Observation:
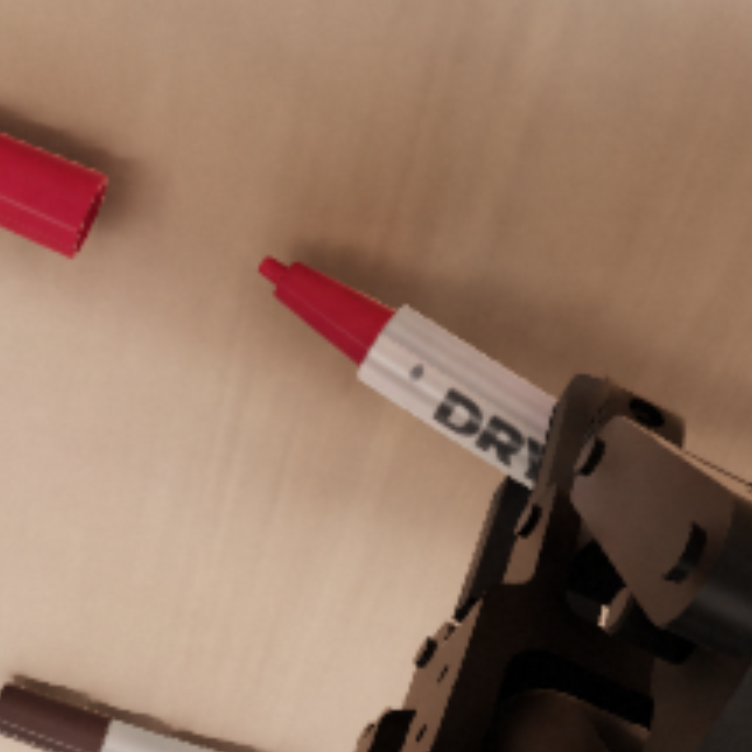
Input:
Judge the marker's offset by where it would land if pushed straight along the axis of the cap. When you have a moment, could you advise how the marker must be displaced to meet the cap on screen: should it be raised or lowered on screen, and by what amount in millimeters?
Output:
Lowered, 4 mm
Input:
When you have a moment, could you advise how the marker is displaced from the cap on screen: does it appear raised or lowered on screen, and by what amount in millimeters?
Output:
Raised, 4 mm
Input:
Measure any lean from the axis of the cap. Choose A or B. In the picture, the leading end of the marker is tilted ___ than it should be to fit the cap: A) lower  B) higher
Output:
B
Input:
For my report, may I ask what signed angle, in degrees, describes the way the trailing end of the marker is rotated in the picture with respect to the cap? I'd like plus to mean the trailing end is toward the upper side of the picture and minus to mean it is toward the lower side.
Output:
-12°
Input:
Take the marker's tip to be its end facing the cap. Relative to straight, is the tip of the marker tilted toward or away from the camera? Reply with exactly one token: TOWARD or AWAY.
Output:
AWAY
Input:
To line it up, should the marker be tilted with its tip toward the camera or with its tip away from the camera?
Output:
Tilt it 17° with its tip toward the camera.
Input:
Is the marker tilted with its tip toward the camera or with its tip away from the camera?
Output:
It's tilted 17° with its tip away from the camera.
